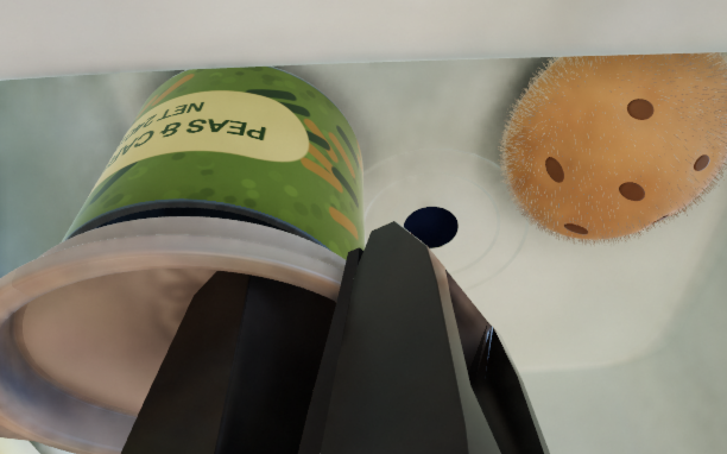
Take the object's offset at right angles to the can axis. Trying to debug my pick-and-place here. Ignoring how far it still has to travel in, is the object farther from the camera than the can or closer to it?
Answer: Closer
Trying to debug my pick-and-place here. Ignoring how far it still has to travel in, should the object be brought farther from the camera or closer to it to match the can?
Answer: Farther
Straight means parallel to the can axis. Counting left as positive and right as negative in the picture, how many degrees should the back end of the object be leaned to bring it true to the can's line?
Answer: 5°
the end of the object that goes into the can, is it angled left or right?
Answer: left
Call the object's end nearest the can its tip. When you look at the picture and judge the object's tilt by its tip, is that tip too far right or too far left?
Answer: The tip is too far left.
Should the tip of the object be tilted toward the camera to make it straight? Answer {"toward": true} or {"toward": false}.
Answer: {"toward": false}
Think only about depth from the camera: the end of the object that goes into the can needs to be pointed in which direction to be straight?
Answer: Away from the camera
